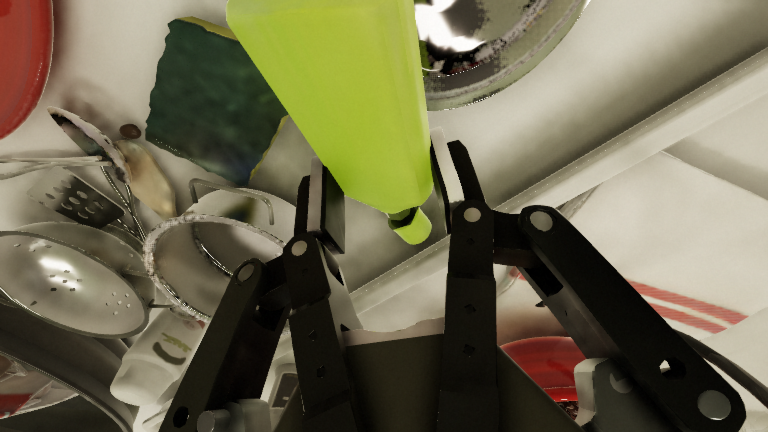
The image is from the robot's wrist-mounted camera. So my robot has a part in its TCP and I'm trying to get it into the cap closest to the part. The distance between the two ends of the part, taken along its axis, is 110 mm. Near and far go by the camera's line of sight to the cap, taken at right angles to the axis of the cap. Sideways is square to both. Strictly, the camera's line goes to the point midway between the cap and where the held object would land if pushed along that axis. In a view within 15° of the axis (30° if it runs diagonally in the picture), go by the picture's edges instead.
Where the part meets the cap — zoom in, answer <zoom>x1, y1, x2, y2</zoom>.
<zoom>320, 110, 460, 250</zoom>
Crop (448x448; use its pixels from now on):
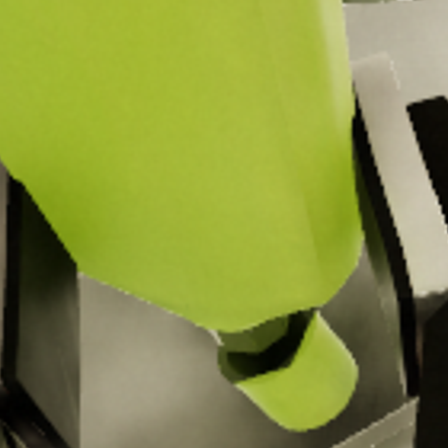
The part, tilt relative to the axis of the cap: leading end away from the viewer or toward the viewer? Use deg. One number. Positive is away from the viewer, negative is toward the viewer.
25
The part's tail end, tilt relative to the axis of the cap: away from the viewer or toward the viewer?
Toward
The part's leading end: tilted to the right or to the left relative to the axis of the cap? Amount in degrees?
Left, 10°
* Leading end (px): [248, 314]
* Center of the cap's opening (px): [265, 336]
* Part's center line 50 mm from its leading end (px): [178, 134]
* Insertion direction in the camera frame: [0.56, 0.56, 0.62]
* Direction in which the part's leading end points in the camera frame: [0.21, 0.41, 0.89]
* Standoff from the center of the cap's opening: 6.0 mm
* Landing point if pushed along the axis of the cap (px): [267, 334]
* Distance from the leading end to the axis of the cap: 0.4 mm
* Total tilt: 27°
